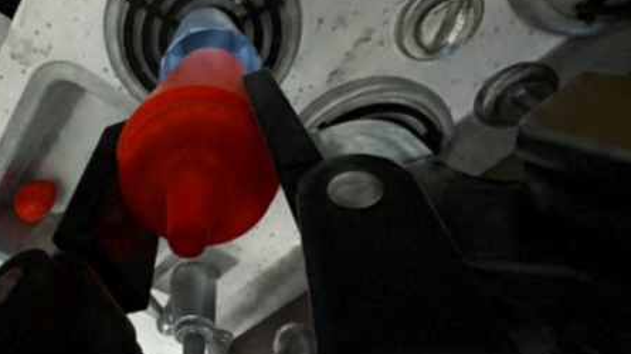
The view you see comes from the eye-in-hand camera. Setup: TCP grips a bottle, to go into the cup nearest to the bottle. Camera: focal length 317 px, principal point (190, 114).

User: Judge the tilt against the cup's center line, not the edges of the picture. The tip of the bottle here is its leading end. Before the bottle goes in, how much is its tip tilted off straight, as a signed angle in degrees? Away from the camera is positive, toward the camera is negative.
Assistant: +12°
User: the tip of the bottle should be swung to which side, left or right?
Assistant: left
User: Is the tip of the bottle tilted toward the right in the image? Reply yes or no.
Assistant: yes
